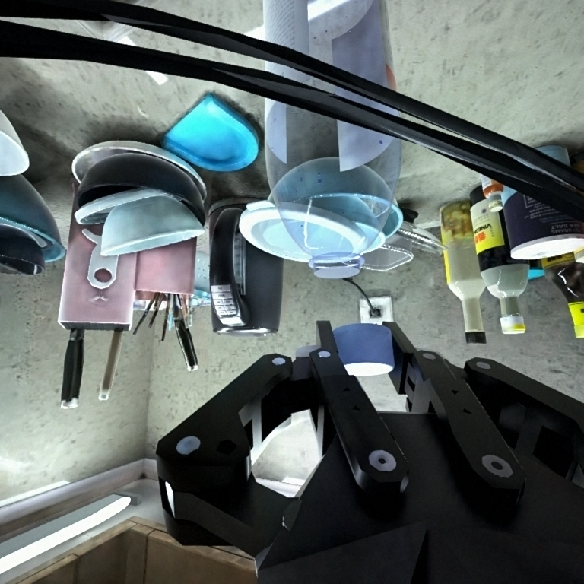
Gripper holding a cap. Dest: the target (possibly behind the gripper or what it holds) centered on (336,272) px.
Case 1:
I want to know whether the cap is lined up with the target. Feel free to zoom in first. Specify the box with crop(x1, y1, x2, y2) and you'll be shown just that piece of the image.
crop(250, 230, 410, 390)
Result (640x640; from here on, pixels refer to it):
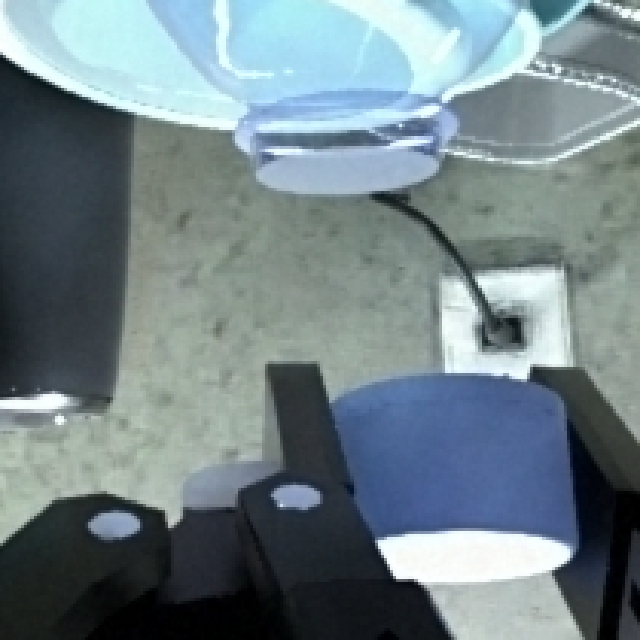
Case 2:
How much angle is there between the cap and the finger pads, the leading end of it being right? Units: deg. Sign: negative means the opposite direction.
0
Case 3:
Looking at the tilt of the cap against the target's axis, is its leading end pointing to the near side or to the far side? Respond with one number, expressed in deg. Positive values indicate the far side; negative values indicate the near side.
15
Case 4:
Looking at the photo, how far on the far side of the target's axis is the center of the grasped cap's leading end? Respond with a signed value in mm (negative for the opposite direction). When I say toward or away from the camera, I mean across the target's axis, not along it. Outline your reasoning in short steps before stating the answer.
Leading end at (441, 413), target at (346, 172)
Gap along the axis ≈ 33.5 mm
Pushed straight on, it lands at (425, 163)
Its miss has a component of 4.4 px to the near side
Scale that way ≈ 1.97 px/mm
Offset = 4.4 / 1.97 = 2.2 mm
=> -2.2
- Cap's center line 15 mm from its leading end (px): (450, 530)
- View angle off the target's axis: 75 degrees
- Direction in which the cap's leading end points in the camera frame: [0.02, -0.89, 0.45]
